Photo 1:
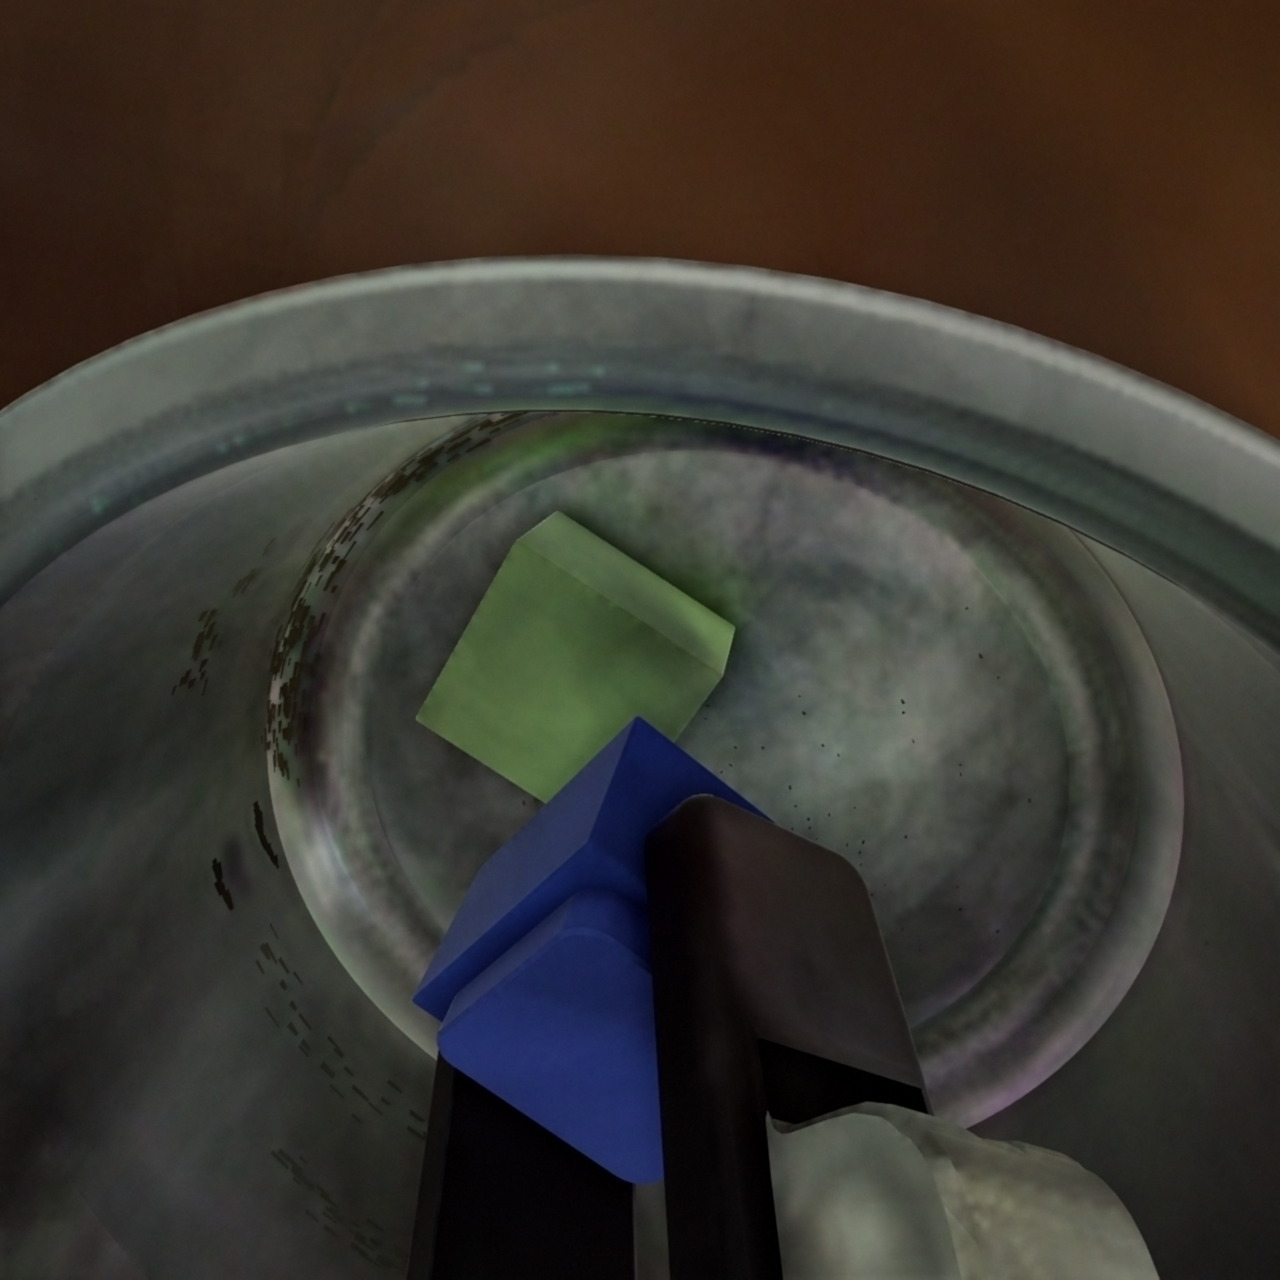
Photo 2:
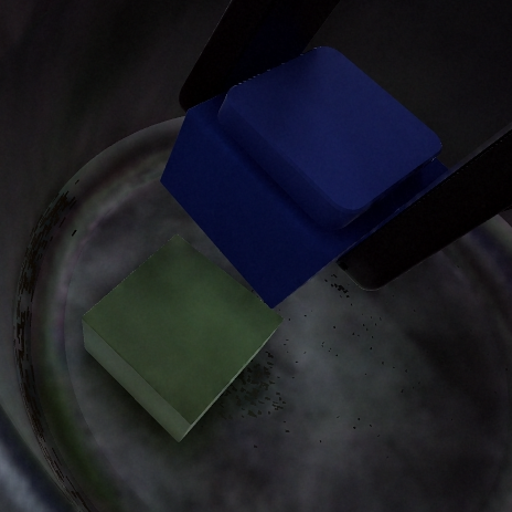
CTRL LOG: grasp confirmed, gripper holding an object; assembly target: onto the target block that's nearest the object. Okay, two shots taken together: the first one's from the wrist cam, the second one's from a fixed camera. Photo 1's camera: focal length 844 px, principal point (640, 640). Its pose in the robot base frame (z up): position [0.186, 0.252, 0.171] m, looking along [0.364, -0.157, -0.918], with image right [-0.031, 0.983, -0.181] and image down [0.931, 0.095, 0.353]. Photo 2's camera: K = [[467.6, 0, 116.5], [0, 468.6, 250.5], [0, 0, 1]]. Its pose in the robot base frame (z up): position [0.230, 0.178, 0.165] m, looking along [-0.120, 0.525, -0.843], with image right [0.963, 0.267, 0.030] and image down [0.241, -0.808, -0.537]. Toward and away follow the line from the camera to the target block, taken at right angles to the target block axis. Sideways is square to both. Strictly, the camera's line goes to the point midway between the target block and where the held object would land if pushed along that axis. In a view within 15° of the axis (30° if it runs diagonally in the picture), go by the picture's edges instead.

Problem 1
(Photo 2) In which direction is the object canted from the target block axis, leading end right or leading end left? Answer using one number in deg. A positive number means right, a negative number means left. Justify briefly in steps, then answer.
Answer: Leading end at (269, 205)
20 mm back along its center line: (324, 135)
If it were straight, that would be at (307, 128)
The difference has a component of 18.7 px right
At about 6.53 px/mm, that's 18.7 / 6.53 = 2.9 mm
Its tail end leans asin(2.9 / 20) = 8° that way, so its leading end points left
=> -8

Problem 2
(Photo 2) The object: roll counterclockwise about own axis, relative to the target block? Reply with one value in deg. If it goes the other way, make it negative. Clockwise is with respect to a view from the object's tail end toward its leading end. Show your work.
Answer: Across its leading end, its midline runs from (216, 150) to (327, 266)
Matched to the target block, that would run from (209, 154) to (333, 260)
So it's rolled about 8° clockwise
=> -8

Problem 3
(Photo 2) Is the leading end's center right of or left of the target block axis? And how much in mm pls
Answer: right, 6.9 mm

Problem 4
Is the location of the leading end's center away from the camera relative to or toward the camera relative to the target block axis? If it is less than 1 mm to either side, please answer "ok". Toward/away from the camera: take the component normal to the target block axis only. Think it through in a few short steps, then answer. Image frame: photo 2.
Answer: Photo 2: leading end at (269, 205), target block at (183, 317)
Photo 1: leading end at (662, 879), target block at (560, 699)
Let g be the gap along the axis, d the offset away from photo 2's camera, and s the offset to the right in photo 2
s ≈ 6.9 mm
In photo 2 it looks 26.3 mm out along the axis: 0.44 g + 0.89 d - 0.07 s = 26.3
In photo 1 it looks 10.9 mm out along the axis: 0.49 g - 0.28 d + 0.83 s = 10.9
Solving: g = 21.6 mm, d = 19.4 mm
=> away
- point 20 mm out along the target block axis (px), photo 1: (513, 773)
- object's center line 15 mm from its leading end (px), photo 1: (633, 990)
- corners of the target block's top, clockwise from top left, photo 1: (514, 538), (725, 675), (601, 841), (411, 720)
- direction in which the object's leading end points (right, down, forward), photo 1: [0.22, -0.48, 0.85]
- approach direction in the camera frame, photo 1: [0.18, -0.35, 0.92]
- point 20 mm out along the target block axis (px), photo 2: (199, 271)
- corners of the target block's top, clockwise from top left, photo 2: (79, 315), (176, 232), (286, 319), (191, 426)
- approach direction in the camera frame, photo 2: [-0.03, 0.54, 0.84]
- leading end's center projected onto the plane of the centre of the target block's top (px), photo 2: (241, 262)
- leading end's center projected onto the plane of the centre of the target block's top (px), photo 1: (687, 782)
